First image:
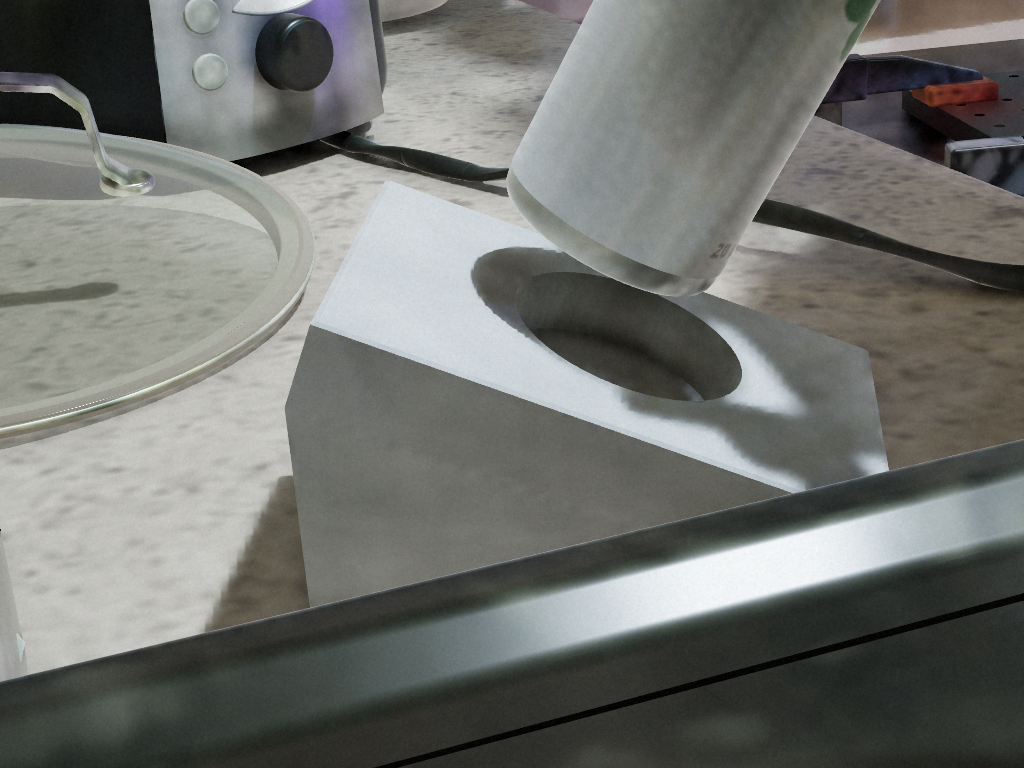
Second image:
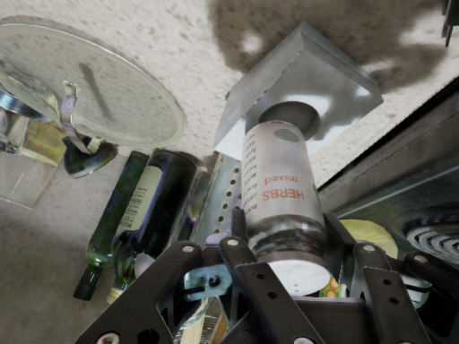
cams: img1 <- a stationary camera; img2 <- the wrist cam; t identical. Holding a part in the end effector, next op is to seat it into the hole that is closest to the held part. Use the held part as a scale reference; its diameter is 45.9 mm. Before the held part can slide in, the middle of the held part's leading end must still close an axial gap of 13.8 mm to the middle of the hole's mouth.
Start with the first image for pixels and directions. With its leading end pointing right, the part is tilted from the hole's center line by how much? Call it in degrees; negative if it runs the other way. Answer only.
-7
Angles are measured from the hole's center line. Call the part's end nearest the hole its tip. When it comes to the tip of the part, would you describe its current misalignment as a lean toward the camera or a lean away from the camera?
Toward
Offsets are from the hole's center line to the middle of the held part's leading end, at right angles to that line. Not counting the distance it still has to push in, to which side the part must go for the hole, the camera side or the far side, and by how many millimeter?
To the camera side, 6 mm.
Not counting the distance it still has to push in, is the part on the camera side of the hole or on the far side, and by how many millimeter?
On the far side, 6 mm.
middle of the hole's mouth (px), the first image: (629, 333)
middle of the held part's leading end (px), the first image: (603, 239)
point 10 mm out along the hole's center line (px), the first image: (647, 289)
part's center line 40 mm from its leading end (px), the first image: (703, 58)
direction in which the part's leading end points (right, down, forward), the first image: [-0.44, 0.81, 0.39]
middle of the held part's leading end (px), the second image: (272, 143)
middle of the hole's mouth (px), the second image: (288, 125)
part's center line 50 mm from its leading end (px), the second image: (278, 194)
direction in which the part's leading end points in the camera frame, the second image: [0.03, -0.71, 0.71]
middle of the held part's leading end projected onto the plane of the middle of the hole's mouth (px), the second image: (271, 130)
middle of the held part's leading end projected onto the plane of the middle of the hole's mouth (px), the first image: (580, 300)
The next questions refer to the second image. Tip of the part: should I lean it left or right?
Right.
